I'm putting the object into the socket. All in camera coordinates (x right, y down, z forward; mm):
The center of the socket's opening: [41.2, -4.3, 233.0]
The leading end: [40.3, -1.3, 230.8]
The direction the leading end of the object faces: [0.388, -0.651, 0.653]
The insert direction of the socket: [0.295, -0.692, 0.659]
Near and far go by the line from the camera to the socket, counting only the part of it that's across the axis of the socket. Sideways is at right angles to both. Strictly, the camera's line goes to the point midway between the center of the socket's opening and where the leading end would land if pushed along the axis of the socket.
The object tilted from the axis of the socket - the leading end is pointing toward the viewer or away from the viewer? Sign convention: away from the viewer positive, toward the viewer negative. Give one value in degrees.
1
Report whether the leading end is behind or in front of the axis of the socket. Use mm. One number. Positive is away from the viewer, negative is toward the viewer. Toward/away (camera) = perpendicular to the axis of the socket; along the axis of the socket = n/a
0
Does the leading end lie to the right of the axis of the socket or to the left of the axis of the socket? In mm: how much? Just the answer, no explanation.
0 mm
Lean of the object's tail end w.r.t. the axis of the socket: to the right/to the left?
left
